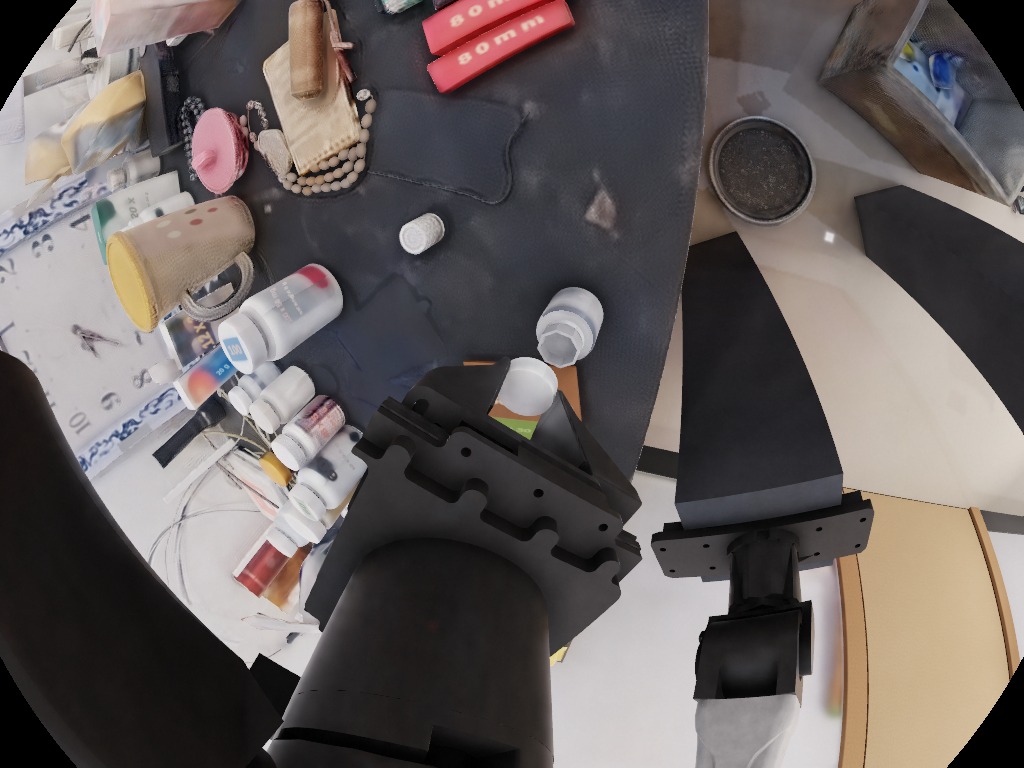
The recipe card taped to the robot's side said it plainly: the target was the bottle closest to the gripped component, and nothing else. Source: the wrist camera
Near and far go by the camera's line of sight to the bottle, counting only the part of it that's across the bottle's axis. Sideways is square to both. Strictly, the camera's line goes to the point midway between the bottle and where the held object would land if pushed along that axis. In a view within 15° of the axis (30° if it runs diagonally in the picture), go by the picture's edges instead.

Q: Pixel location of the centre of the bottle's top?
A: [558, 349]
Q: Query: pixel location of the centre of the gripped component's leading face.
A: [529, 379]
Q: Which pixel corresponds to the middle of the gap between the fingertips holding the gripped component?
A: [529, 386]
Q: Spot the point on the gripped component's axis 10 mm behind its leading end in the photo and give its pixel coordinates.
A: [524, 392]
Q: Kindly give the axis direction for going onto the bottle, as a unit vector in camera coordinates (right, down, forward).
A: [0.35, -0.57, 0.74]
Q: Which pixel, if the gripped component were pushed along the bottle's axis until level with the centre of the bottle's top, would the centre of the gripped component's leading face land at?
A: [542, 356]
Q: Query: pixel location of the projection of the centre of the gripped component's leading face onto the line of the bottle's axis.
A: [546, 372]
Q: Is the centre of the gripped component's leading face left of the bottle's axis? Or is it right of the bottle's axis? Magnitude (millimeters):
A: 5.2 mm left
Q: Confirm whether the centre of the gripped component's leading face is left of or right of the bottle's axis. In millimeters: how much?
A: 5.2 mm left
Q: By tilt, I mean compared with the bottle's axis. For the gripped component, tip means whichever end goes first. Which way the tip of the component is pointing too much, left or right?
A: It points too much to the left.
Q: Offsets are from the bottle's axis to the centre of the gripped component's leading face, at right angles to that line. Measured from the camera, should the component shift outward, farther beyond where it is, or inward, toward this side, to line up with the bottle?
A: Inward
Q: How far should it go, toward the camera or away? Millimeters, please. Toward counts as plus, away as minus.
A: +8.7 mm
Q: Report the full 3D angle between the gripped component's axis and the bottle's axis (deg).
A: 6
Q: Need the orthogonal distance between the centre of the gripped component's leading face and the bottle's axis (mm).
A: 10.1
